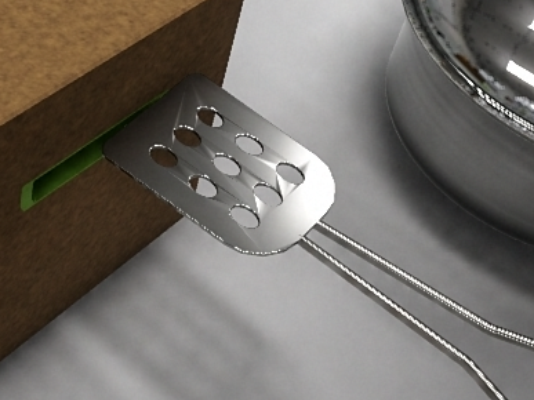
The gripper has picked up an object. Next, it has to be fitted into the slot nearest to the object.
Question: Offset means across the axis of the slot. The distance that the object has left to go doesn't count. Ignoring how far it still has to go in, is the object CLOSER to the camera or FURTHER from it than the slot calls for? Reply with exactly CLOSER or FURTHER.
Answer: FURTHER

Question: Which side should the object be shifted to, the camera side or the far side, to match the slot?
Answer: The camera side, 5.3 mm.

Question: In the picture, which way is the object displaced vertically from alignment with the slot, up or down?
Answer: Up

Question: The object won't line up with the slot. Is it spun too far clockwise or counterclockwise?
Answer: It's spun 7° too far counterclockwise.
